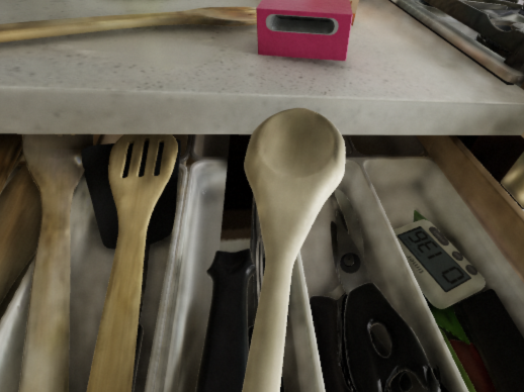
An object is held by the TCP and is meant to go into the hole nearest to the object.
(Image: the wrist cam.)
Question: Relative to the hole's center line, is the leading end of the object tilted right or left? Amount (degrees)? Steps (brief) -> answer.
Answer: Leading end at (301, 110)
50 mm back along its center line: (294, 162)
If it were straight, that would be at (294, 161)
The difference has a component of 0.0 px left
At about 1.87 px/mm, that's 0.0 / 1.87 = 0.0 mm
Its back end leans asin(0.0 / 50) = 0° that way
Answer: 0°

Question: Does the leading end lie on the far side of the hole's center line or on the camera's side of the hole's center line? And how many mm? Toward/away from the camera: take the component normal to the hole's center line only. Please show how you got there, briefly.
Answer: Leading end at (301, 110), hole at (301, 24)
Gap along the axis ≈ 90.8 mm
Pushed straight in, it lands at (308, 56)
Its miss has a component of 30.1 px away from the camera
Scale that way ≈ 1.11 px/mm
Offset = 30.1 / 1.11 = 27.1 mm
Answer: 27.1 mm to the far side

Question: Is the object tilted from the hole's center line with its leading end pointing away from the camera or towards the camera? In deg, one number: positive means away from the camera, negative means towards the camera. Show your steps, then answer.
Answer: If it were straight, the object would be seen about 33° from end-on
It's seen about 34° from end-on
Its back end leans 34 - 33 = 1° away from the camera, so its leading end points towards the camera
Answer: -1

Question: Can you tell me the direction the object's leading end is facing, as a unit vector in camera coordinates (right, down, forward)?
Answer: [0.08, -0.61, 0.79]
